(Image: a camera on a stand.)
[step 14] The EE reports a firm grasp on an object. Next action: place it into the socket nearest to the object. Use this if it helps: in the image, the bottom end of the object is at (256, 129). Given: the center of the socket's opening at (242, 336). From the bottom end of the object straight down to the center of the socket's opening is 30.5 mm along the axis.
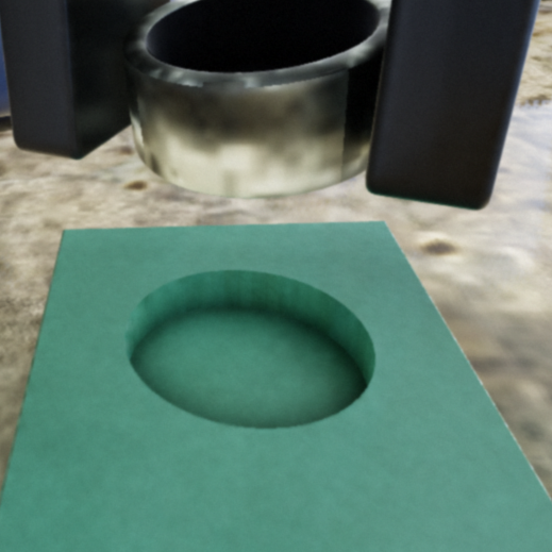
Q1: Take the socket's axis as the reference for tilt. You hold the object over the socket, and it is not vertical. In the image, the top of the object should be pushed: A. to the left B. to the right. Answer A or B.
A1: B
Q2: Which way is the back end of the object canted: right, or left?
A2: It's canted left.
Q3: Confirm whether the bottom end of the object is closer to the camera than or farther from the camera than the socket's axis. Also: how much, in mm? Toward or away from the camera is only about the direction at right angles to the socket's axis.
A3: Closer, 4.9 mm
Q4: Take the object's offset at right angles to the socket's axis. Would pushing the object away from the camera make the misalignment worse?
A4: No
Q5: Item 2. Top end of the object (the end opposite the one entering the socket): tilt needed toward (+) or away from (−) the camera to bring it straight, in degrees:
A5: -8°
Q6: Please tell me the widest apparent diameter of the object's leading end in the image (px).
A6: 261 px
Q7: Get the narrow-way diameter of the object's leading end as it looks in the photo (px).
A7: 125 px
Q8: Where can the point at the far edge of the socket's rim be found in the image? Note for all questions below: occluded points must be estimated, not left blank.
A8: (245, 270)
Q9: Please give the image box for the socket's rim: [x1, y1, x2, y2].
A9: [124, 270, 375, 428]
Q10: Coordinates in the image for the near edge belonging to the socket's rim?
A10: (239, 426)
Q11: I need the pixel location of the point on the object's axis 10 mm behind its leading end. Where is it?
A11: (255, 33)
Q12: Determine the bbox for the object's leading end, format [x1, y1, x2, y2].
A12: [134, 74, 395, 200]
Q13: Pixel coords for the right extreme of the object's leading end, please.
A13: (394, 123)
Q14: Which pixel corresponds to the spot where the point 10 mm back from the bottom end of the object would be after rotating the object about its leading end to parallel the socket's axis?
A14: (260, 27)
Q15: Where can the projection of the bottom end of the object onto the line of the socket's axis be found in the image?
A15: (249, 111)
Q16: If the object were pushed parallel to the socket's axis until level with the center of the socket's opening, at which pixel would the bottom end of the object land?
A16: (247, 363)
